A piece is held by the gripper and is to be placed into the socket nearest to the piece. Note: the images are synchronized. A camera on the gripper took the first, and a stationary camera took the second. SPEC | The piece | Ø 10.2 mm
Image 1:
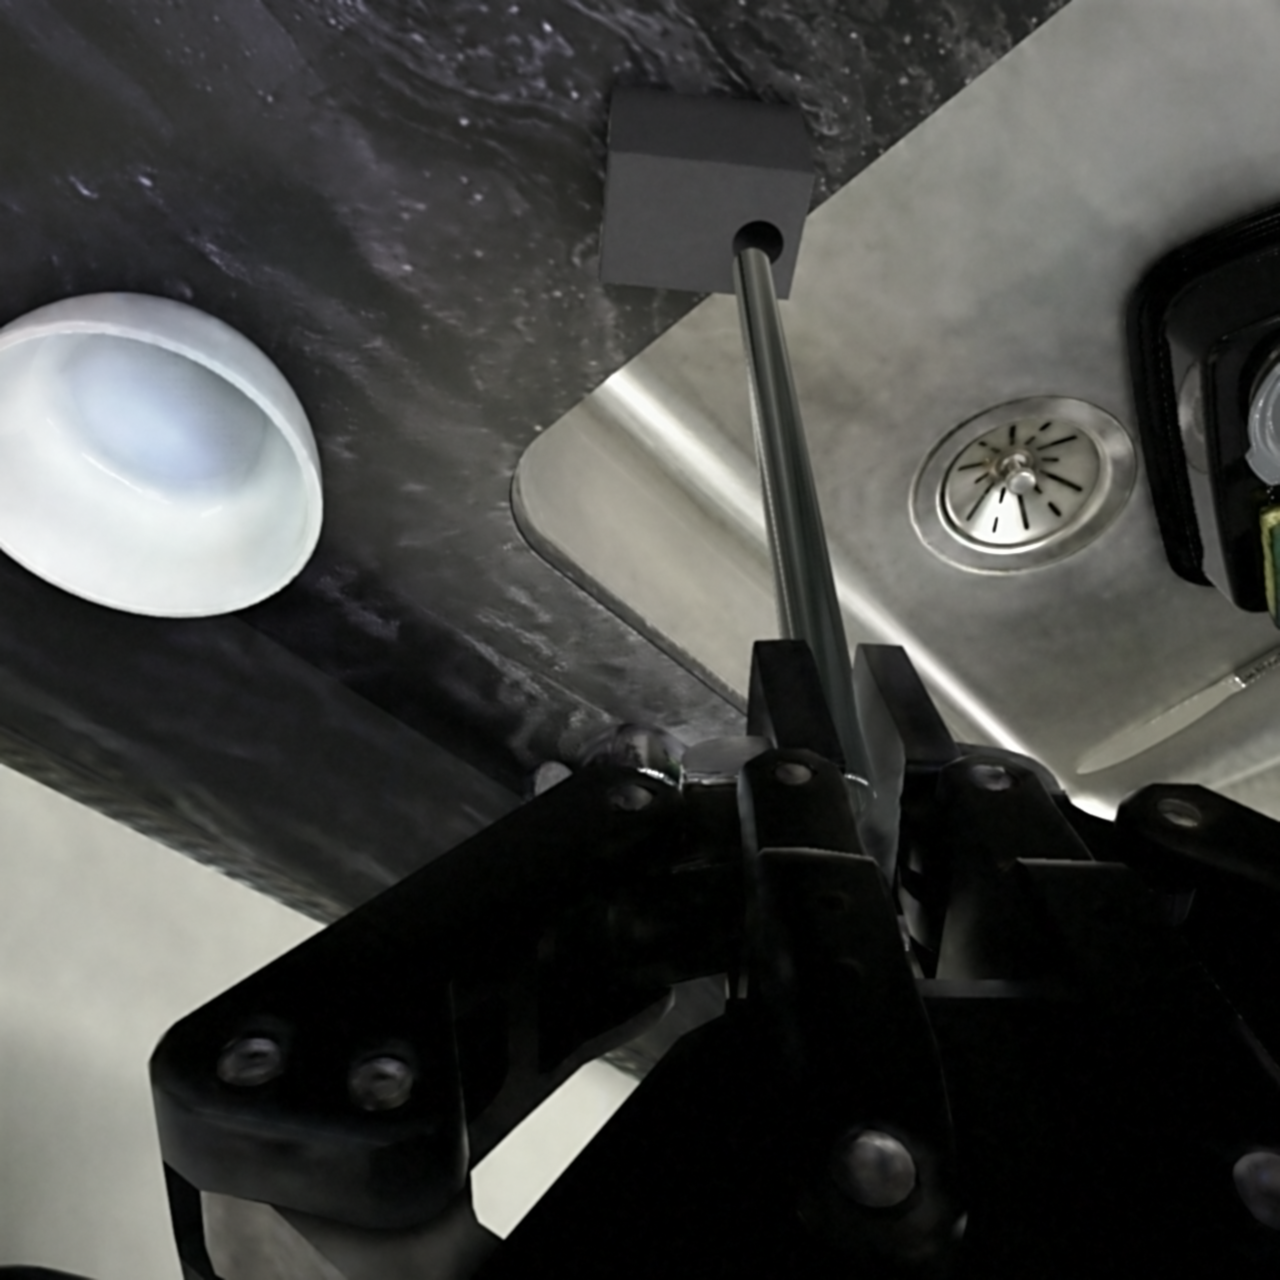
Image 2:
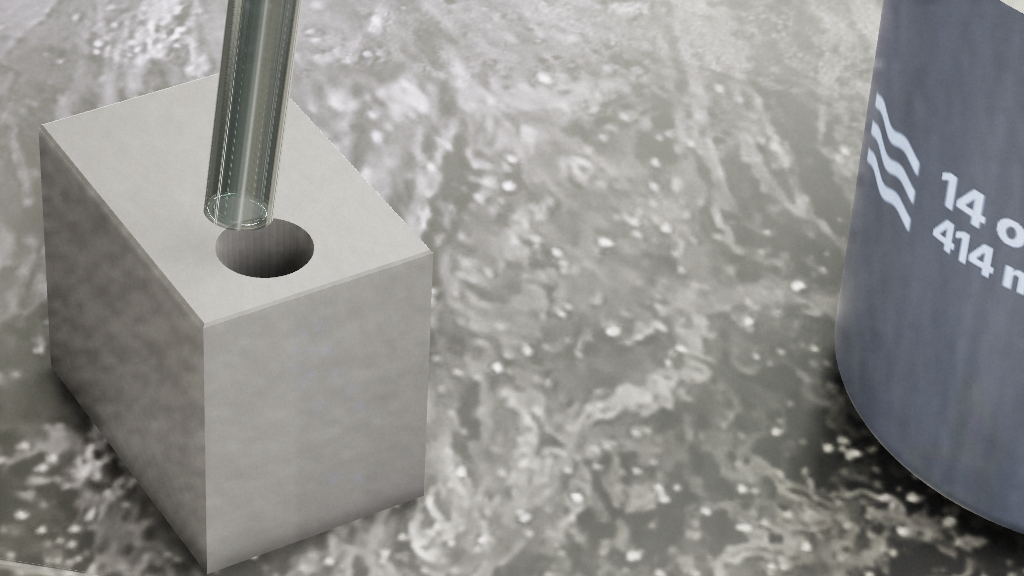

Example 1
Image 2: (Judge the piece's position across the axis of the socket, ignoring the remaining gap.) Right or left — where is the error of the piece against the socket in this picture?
Left
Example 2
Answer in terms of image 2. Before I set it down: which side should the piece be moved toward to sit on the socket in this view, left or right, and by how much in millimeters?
Right, 3.8 millimeters
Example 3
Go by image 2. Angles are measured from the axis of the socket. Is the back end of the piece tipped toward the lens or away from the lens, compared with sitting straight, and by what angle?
Away from the lens, 5.3°
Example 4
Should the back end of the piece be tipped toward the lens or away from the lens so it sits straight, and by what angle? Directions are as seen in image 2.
Toward the lens, 5.3°
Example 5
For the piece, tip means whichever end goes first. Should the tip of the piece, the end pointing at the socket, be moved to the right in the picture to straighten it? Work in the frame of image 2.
Yes
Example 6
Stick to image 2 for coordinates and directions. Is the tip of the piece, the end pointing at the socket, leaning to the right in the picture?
No
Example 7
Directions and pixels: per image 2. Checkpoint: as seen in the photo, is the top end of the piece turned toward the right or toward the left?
right
